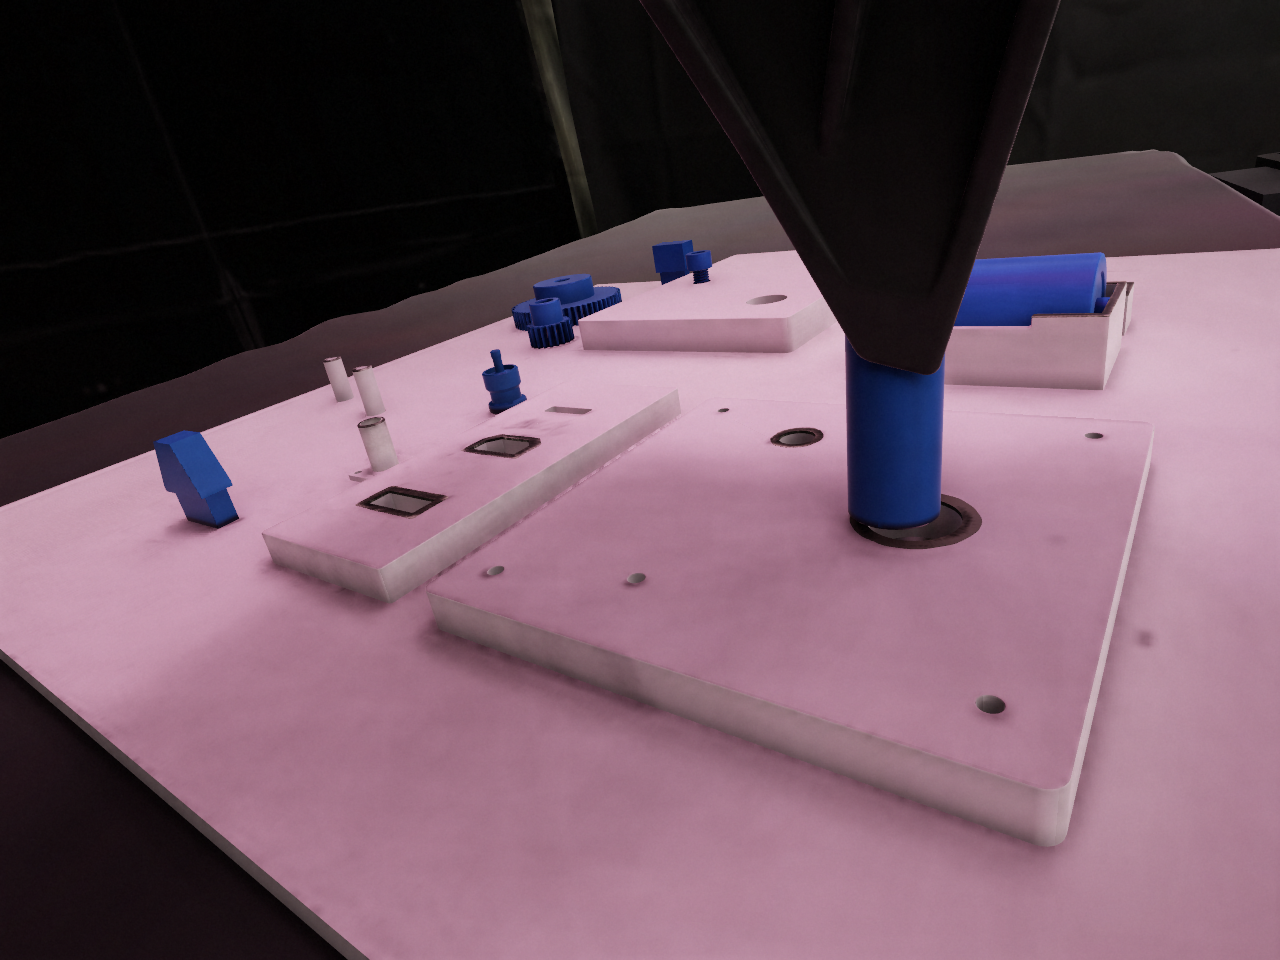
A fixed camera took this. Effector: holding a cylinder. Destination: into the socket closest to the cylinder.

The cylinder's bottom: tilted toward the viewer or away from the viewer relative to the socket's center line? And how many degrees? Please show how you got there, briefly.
If it were straight, the cylinder would be seen about 62° from end-on
It's seen about 66° from end-on
Its tail end leans 66 - 62 = 4° away from the viewer, so its bottom points toward the viewer
Answer: 4° toward

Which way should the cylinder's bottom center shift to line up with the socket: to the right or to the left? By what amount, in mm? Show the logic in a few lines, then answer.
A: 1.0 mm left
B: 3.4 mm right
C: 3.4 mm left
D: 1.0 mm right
Bottom at (893, 512), socket at (912, 518)
Gap along the axis ≈ 2.3 mm
Pushed straight in, it lands at (893, 523)
Its miss has a component of 19.4 px to the left
Scale that way ≈ 5.75 px/mm
Offset = 19.4 / 5.75 = 3.4 mm
Answer: B

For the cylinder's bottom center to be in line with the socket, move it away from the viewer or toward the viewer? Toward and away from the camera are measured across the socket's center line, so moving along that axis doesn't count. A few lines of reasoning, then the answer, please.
Bottom at (893, 512), socket at (912, 518)
Gap along the axis ≈ 2.3 mm
Pushed straight in, it lands at (893, 523)
Its miss has a component of 5.4 px toward the viewer
Scale that way ≈ 2.59 px/mm
Offset = 5.4 / 2.59 = 2.1 mm
Answer: away

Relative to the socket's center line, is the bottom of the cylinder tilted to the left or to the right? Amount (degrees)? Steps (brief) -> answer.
Bottom at (893, 512)
20 mm back along its center line: (893, 406)
If it were straight, that would be at (890, 409)
The difference has a component of 3.8 px to the right
At about 6.12 px/mm, that's 3.8 / 6.12 = 0.6 mm
Its tail end leans asin(0.6 / 20) = 2° that way, so its bottom points to the left
Answer: 2° left

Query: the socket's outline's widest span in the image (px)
98

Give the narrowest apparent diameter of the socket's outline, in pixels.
44

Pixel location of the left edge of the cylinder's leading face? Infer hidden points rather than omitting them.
(847, 511)

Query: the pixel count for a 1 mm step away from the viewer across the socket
2.6

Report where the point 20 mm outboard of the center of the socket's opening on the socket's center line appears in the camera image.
(910, 416)
